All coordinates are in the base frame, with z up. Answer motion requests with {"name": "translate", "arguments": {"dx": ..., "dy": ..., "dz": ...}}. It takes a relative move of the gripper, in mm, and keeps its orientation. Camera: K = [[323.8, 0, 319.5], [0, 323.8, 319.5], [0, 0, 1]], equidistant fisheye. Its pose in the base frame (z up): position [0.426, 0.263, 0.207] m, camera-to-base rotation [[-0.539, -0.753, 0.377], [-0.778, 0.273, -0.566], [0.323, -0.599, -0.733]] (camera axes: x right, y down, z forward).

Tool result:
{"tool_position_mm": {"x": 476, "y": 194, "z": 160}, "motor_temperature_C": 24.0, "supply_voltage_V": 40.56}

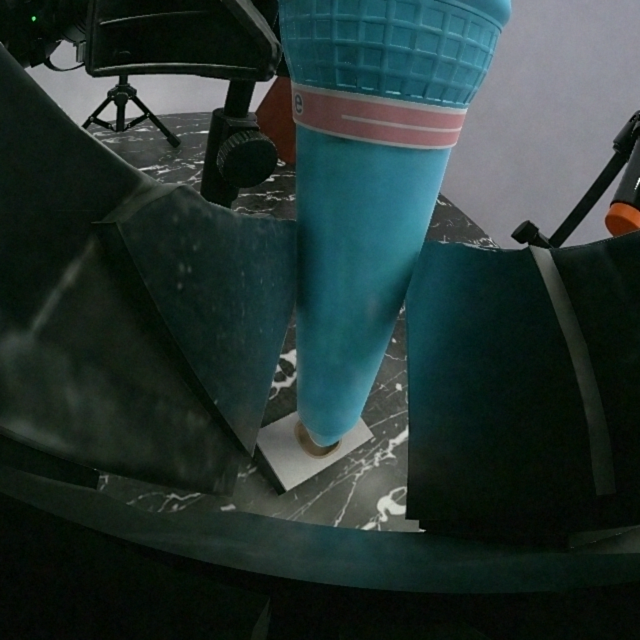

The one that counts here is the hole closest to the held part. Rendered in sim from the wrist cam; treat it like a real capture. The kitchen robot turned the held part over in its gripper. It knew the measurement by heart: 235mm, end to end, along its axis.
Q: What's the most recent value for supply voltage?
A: 40.56 V

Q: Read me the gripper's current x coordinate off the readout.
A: 476
